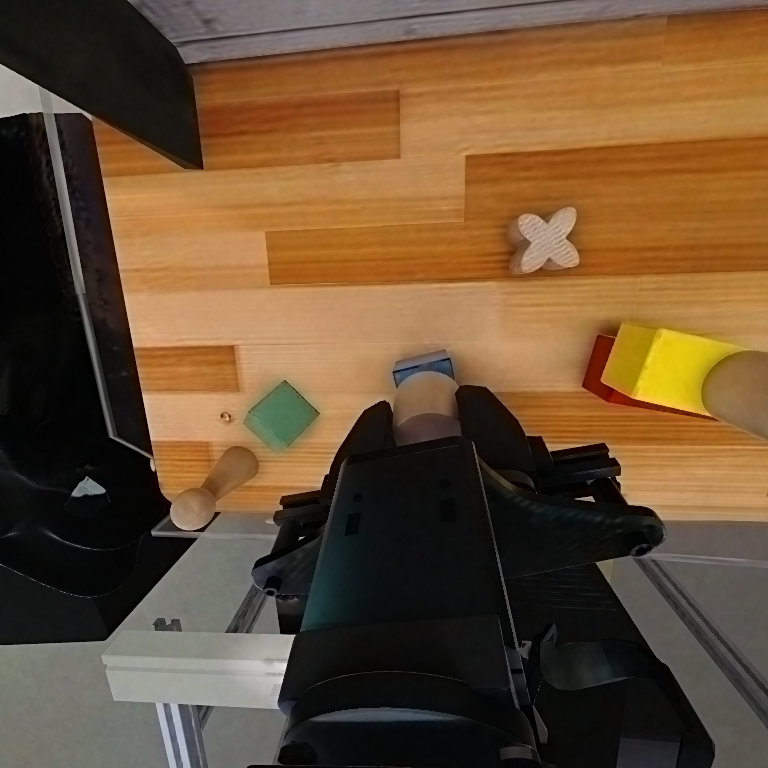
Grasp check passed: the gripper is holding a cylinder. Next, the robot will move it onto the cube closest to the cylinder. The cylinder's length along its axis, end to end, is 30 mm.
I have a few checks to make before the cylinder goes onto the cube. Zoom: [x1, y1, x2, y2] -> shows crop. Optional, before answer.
[330, 330, 510, 510]
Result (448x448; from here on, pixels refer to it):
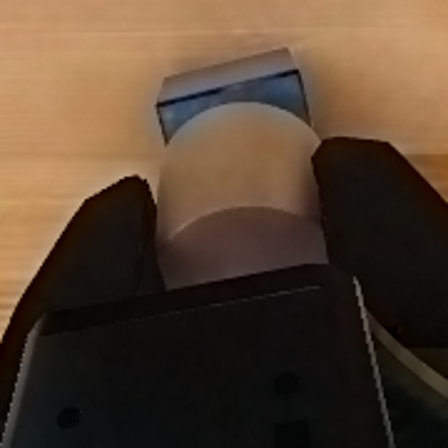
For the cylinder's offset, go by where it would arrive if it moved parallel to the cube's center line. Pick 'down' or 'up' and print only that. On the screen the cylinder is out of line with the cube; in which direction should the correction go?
down
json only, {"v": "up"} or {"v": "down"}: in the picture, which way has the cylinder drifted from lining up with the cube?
{"v": "up"}
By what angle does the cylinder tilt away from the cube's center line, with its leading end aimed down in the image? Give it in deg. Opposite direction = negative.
-15.7
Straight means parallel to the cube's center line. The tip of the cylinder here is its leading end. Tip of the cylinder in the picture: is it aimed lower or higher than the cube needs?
higher
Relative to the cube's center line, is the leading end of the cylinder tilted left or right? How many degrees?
Left, 1.3°
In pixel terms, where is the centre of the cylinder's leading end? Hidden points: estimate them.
(243, 175)
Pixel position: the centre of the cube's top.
(243, 159)
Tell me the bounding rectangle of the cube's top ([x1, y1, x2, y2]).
[152, 67, 334, 246]
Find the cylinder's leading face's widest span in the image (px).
170 px
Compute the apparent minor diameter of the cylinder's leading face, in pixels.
142 px
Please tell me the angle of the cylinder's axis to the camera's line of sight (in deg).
32.2°
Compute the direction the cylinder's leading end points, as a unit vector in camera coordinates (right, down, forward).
[0.07, -0.49, 0.87]
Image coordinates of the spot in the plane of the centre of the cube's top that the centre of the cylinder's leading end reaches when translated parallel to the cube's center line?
(241, 141)
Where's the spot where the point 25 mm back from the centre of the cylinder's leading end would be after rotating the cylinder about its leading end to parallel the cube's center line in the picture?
(246, 223)
